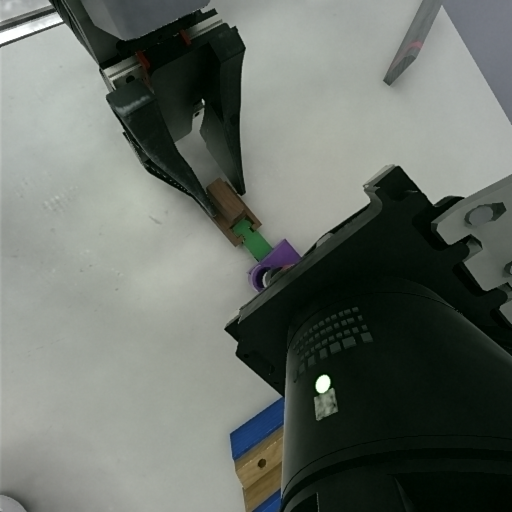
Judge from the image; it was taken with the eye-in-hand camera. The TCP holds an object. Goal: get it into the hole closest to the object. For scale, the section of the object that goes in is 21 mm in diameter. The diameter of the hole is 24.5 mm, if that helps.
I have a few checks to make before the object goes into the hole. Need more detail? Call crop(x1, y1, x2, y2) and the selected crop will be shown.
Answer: crop(200, 220, 300, 320)
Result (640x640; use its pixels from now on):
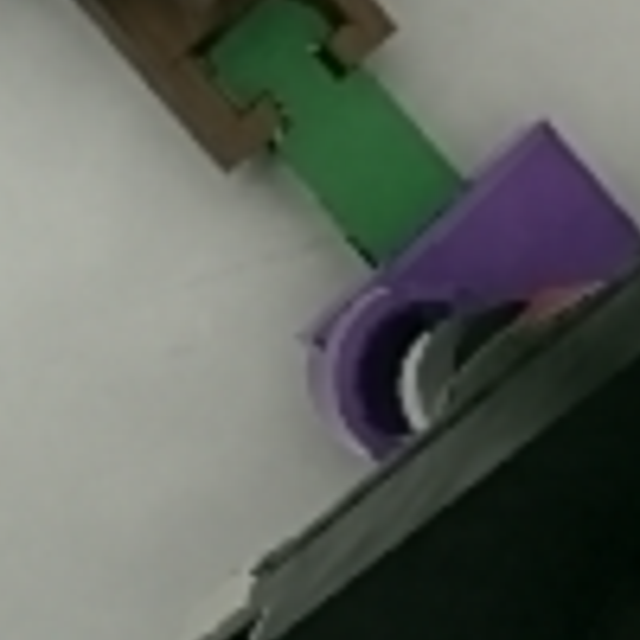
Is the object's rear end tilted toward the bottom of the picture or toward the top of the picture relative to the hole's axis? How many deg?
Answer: Can't tell exactly from this view: probably between 41° up and 5° down. I'd look again from closer, or from another side.
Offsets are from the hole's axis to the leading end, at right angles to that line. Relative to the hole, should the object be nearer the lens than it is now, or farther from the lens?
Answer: Nearer
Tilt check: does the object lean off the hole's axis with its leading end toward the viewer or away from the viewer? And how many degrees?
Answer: Hard to tell from this view: probably between 31° toward and 15° away. A closer look or another angle would help.
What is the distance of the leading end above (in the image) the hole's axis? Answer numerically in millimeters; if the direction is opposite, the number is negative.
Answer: -0.7
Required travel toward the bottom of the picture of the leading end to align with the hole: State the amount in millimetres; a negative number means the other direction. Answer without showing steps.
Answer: -0.7
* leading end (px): [456, 387]
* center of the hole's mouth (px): [429, 378]
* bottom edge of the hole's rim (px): [416, 454]
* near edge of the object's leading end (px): [399, 376]
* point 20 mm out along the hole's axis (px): [463, 383]
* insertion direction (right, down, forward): [-0.22, 0.06, 0.97]
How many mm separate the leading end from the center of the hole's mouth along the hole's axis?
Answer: Hard to tell at this size: probably 0 to 18 mm. A closer look would settle it.
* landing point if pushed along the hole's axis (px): [441, 384]
